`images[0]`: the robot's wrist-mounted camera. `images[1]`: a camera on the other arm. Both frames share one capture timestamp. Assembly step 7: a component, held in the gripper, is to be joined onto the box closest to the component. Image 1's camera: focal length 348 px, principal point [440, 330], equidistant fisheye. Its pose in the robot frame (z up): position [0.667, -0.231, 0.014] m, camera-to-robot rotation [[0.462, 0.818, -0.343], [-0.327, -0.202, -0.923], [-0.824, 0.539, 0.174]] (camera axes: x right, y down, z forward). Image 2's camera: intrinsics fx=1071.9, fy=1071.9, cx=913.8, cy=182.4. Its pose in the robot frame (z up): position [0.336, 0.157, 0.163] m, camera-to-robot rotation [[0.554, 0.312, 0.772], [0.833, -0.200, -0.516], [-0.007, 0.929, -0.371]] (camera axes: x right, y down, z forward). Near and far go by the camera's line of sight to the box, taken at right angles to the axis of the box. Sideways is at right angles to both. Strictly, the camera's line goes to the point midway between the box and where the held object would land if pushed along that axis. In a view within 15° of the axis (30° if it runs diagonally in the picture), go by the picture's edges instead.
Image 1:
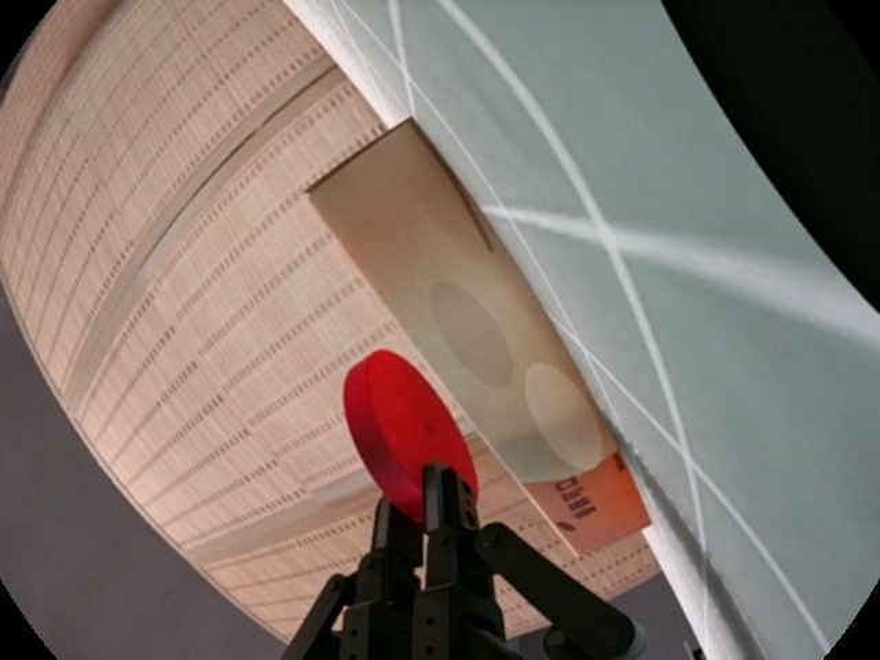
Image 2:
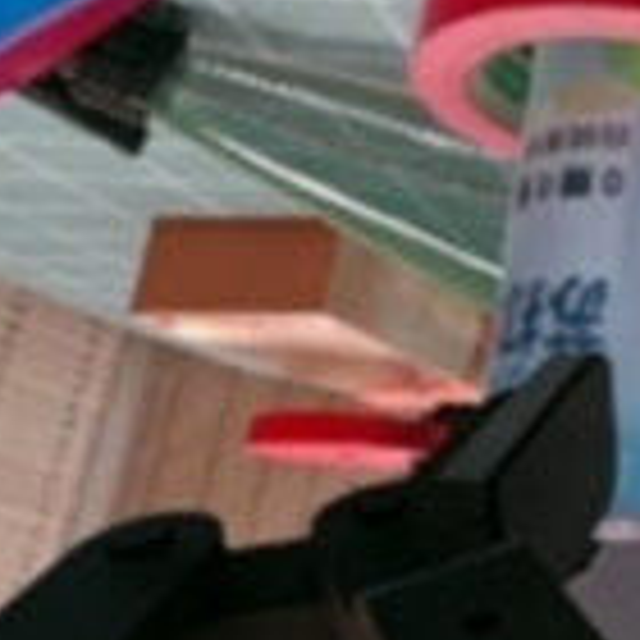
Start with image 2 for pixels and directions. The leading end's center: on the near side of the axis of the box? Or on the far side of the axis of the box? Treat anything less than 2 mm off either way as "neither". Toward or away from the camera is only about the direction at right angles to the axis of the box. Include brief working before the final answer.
Image 2: leading end at [356, 426], box at [352, 369]
Image 1: leading end at [429, 428], box at [472, 389]
Let g be the gap along the axis, d the offset away from image 2's camera, and s the offset to the right in image 2
s ≈ 7.3 mm
In image 2 it looks 28.7 mm out along the axis: 0.98 g + 0.18 d = 28.7
In image 1 it looks 5.9 mm across the axis (down is positive): 0.61 d + 0.79 s = 5.9
Solving: g = 29.2 mm, d = 0.2 mm
Final answer: neither
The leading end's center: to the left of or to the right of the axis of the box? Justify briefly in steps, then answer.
Leading end at [356, 426], box at [352, 369]
Gap along the axis ≈ 29.1 mm
Pushed straight on, it lands at [367, 371]
Its miss has a component of 15.4 px right
Scale that way ≈ 2.1 px/mm
Offset = 15.4 / 2.1 = 7.3 mm
Final answer: Right
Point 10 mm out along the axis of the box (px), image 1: [456, 399]
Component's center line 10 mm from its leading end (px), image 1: [413, 437]
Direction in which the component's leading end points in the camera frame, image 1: [0.82, -0.54, -0.18]
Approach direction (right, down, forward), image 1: [0.82, -0.54, -0.17]
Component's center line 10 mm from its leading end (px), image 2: [352, 446]
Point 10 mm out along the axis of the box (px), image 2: [348, 388]
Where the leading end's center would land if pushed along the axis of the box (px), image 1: [477, 400]
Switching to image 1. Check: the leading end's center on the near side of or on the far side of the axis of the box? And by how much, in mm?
Can't tell exactly from this view: probably between 8.0 mm to the near side and 7.0 mm to the far side. I'd look again from closer, or from another side.
